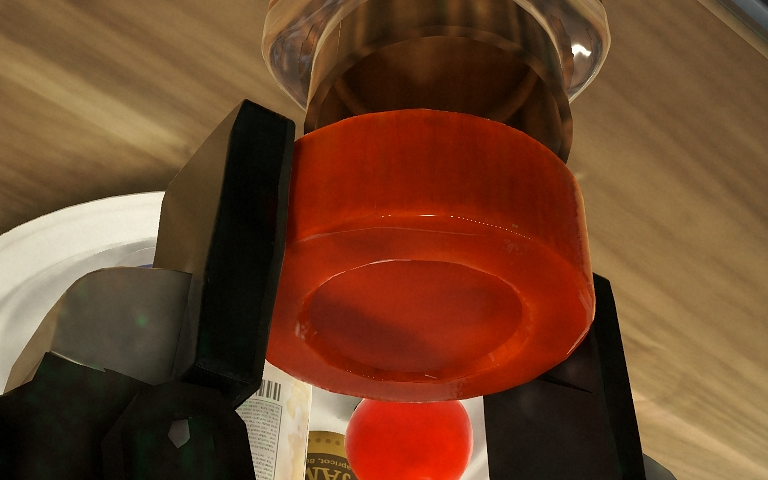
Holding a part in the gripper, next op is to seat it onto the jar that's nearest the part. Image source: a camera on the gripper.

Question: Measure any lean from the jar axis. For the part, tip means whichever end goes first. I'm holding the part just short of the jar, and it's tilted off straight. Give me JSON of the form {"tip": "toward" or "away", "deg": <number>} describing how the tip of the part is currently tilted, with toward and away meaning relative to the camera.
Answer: {"tip": "toward", "deg": 9}
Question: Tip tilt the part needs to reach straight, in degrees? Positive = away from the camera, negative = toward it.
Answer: +9°
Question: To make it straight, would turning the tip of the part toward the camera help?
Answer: No
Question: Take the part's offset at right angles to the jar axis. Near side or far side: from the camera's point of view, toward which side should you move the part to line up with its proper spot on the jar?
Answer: Near side
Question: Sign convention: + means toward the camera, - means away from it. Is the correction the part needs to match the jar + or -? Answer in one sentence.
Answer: The correction is +.
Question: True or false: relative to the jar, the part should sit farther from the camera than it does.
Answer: False
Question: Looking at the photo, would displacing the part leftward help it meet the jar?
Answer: No
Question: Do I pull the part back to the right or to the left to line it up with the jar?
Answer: right
